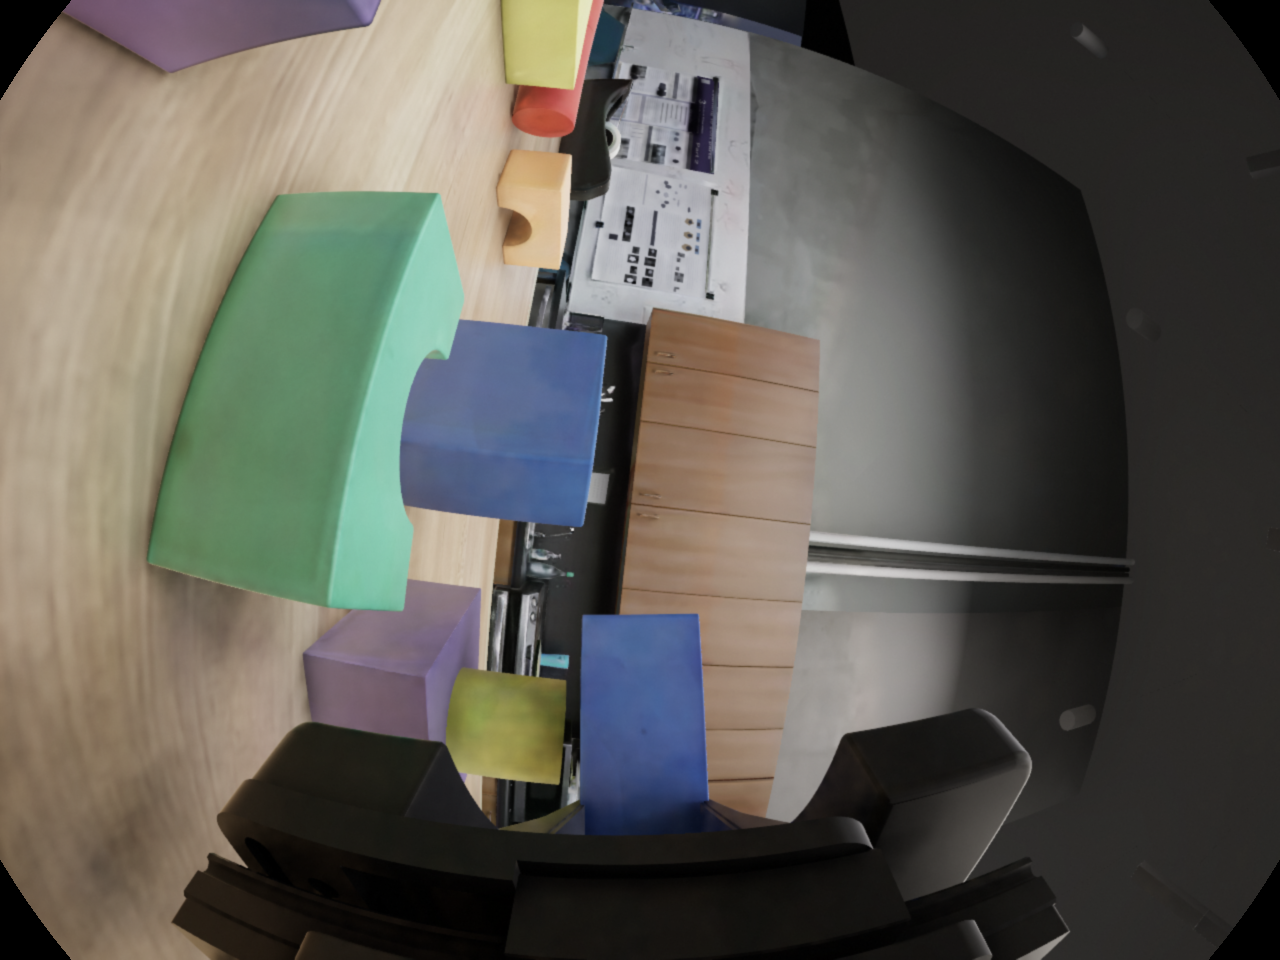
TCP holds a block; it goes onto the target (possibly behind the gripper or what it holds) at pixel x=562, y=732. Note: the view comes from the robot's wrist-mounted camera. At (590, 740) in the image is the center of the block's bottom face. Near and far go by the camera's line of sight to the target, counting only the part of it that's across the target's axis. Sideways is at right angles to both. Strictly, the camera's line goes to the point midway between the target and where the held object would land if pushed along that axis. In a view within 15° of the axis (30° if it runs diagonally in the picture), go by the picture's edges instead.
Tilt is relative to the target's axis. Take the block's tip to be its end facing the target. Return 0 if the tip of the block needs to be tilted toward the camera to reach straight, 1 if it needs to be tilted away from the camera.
0

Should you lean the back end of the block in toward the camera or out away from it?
away

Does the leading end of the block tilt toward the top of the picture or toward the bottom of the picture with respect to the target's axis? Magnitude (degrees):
down, 3.5°

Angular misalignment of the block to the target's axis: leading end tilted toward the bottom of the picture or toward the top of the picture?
down

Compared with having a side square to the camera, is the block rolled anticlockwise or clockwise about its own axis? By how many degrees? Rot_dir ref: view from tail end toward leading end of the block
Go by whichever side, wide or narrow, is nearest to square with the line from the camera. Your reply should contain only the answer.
clockwise, 1.7°

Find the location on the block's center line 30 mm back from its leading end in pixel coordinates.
(674, 739)

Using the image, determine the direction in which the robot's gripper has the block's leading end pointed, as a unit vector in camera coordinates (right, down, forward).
[-1.00, 0.01, -0.01]

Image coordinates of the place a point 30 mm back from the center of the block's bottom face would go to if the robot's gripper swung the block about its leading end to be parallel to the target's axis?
(673, 743)

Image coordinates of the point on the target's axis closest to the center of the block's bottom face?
(591, 734)

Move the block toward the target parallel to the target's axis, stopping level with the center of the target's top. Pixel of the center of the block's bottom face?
(562, 737)

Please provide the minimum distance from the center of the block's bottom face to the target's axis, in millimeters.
4 mm
